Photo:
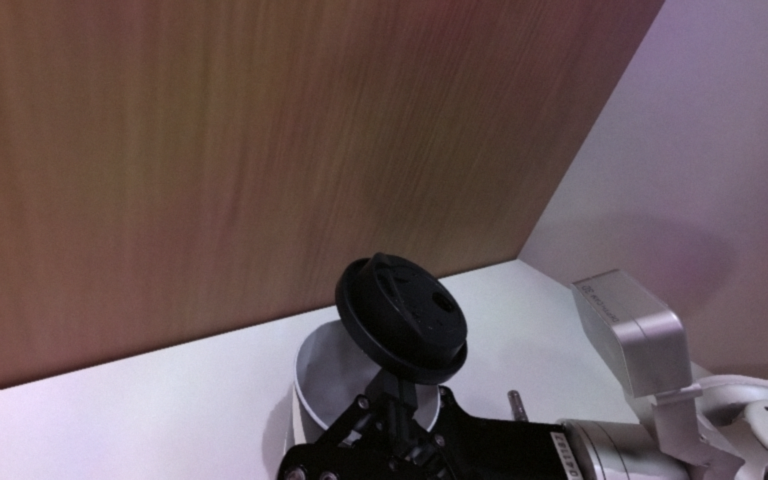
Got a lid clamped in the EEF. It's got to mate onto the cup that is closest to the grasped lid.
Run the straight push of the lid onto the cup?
Not yet. Swing the lid's upper end 12.2° left, pivoting on its lower end. Shift the lid 3 mm left and 23 mm to the near side. Then push it straight on.
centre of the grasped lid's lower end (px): (399, 316)
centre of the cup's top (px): (370, 369)
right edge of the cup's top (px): (440, 407)
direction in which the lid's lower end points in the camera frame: [-0.51, 0.76, 0.40]
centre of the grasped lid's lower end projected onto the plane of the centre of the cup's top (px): (385, 347)
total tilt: 12.2°
